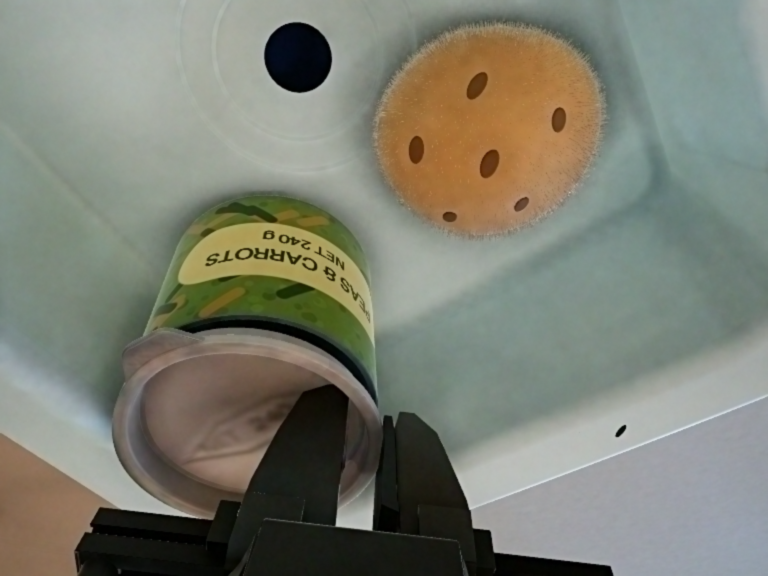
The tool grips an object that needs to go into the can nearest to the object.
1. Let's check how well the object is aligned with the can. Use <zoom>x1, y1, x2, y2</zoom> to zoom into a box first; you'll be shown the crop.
<zoom>0, 116, 460, 576</zoom>
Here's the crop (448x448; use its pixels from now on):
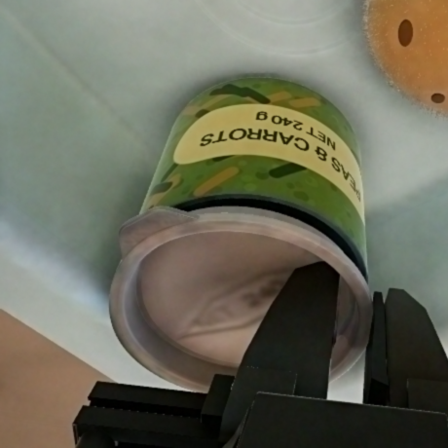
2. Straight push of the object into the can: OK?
Yes. It's lined up and straight, so push it straight in.
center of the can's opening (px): x=247, y=286
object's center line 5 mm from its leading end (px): x=245, y=308
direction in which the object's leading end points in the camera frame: [-0.04, -0.58, 0.82]
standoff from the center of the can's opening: 2 mm
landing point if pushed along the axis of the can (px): x=249, y=285
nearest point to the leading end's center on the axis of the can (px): x=246, y=293
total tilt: 2 degrees
